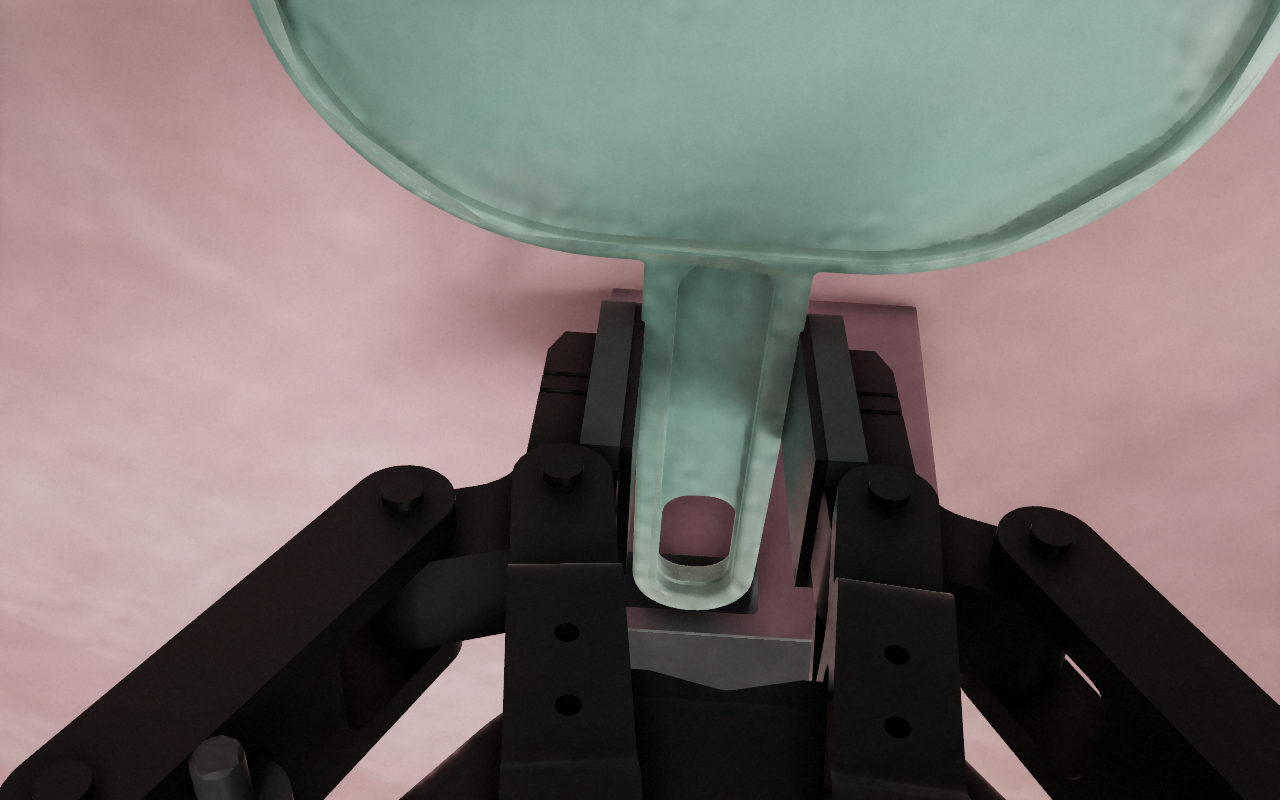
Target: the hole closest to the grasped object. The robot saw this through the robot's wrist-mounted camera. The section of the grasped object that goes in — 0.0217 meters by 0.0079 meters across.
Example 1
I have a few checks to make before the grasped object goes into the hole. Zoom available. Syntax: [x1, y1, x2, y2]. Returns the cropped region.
[430, 290, 940, 800]
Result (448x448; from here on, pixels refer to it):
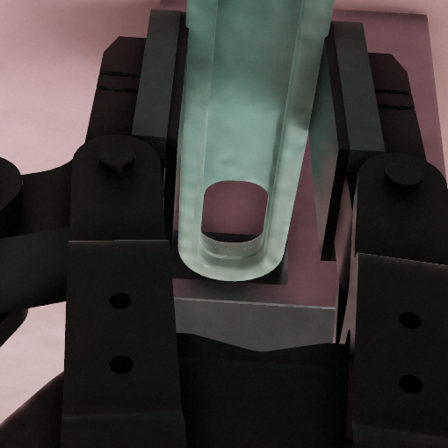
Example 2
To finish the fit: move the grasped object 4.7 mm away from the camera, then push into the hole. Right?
Not yet. Swing the grasped object's back end 7 degrees toward the camera, pivoting on its leading end. Then make that move, and push it straight in.
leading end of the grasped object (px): (227, 268)
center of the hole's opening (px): (228, 257)
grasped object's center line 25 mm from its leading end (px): (236, 188)
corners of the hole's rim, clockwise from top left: (169, 229), (288, 236), (288, 285), (166, 277)
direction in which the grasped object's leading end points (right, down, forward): [-0.04, 0.72, 0.70]
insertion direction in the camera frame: [-0.03, 0.63, 0.78]
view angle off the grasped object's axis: 37 degrees
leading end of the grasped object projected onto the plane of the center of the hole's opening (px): (226, 276)
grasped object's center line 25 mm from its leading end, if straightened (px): (236, 201)
